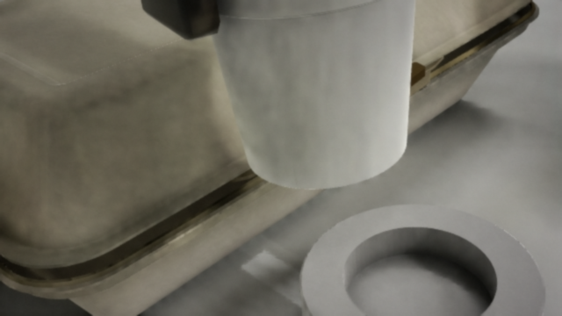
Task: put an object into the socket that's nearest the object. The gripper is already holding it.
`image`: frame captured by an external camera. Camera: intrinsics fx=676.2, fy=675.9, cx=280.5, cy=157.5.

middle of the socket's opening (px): (418, 274)
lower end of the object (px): (326, 147)
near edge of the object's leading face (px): (321, 189)
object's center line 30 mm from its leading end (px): (311, 21)
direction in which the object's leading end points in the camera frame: [0.13, 0.87, 0.47]
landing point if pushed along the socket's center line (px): (334, 281)

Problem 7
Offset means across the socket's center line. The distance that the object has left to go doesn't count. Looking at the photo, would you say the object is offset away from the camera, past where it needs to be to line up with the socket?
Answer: No

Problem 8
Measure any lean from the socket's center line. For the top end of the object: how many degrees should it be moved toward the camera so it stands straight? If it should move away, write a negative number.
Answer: +4°

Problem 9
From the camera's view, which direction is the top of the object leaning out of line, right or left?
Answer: Left

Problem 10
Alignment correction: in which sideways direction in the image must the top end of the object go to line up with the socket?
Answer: Right
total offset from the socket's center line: 22 mm
